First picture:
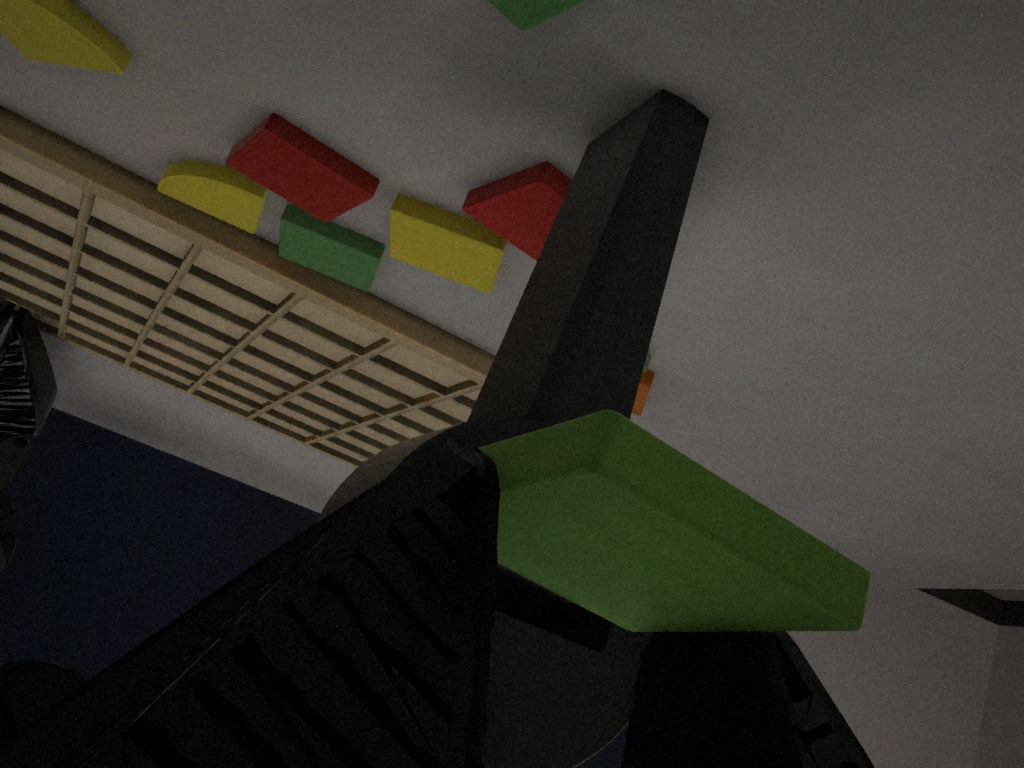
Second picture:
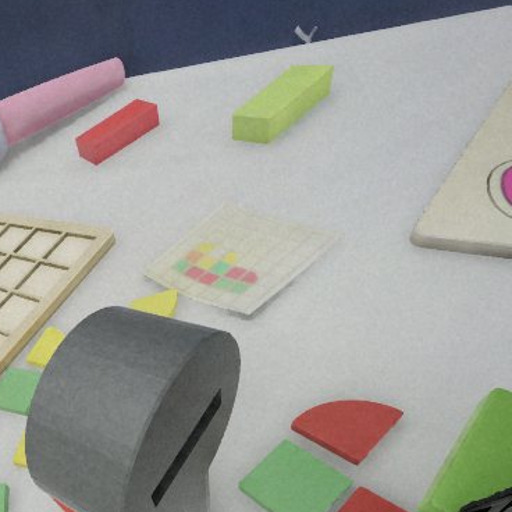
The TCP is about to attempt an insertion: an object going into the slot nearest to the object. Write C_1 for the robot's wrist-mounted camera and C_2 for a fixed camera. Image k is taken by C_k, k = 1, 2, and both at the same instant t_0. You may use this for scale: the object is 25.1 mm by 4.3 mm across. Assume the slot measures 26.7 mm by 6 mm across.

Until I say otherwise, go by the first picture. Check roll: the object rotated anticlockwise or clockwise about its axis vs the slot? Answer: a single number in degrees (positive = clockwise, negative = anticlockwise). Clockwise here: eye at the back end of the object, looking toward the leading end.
3
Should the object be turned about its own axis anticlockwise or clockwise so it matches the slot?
Anticlockwise
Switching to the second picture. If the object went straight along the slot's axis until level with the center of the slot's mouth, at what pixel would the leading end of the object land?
(230, 378)
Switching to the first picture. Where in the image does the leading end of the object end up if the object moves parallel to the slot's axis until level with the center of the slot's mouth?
(395, 550)
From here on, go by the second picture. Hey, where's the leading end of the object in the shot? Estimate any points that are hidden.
(455, 447)
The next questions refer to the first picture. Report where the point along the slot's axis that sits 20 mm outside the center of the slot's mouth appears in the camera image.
(603, 602)
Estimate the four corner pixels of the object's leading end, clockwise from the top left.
(416, 464), (642, 587), (630, 633), (397, 512)
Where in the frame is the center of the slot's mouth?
(522, 594)
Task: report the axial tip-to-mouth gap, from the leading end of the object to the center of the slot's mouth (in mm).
36
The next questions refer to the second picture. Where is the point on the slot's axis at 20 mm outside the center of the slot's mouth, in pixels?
(297, 493)
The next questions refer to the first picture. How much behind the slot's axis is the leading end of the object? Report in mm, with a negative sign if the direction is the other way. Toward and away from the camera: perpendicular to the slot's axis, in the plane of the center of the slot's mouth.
-17
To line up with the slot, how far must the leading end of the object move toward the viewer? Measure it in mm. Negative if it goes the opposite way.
-17
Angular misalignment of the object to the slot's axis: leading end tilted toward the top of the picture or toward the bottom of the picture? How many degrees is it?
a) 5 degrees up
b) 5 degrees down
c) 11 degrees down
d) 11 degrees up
b
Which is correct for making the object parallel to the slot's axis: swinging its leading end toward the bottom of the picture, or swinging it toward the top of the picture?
Up
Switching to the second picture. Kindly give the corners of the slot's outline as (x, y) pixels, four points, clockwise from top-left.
(220, 386), (221, 404), (155, 508), (150, 496)
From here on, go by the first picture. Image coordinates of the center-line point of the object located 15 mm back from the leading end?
(642, 539)
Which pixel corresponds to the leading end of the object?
(528, 552)
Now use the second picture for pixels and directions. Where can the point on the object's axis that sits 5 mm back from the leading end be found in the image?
(495, 464)
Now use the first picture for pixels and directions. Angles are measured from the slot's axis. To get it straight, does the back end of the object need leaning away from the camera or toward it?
Toward the camera
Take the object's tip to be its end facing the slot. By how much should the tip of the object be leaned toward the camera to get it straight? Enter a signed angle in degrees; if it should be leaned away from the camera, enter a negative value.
-7°
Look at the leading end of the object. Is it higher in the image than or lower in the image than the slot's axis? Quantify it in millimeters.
4 mm higher
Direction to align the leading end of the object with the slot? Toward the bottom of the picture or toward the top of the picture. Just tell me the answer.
Down
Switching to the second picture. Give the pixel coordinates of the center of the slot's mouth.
(188, 446)
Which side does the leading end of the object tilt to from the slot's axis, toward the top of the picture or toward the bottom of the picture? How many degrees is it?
8 degrees up
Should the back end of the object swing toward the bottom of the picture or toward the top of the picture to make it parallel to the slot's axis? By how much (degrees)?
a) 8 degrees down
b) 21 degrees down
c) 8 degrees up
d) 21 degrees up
c
